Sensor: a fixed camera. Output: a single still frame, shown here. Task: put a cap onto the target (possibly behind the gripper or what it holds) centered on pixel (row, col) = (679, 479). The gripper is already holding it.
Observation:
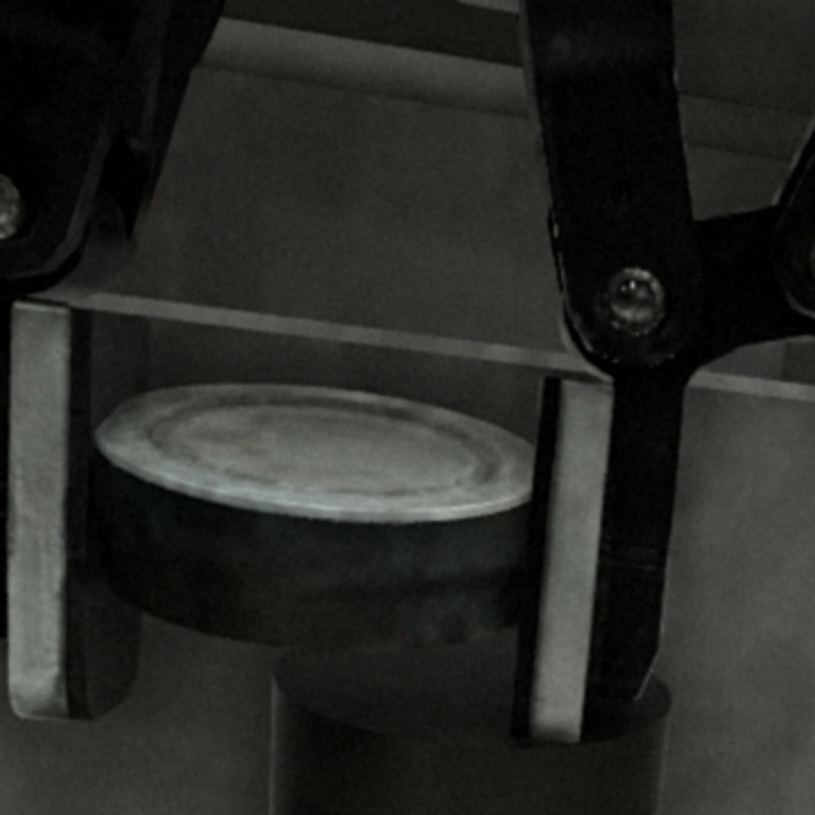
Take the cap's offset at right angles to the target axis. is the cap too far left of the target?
yes
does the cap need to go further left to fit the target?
no
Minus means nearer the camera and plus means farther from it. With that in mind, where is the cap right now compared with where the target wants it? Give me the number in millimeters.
-3.3 mm
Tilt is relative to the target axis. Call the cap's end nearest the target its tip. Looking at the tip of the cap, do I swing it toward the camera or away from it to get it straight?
Toward
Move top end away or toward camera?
away
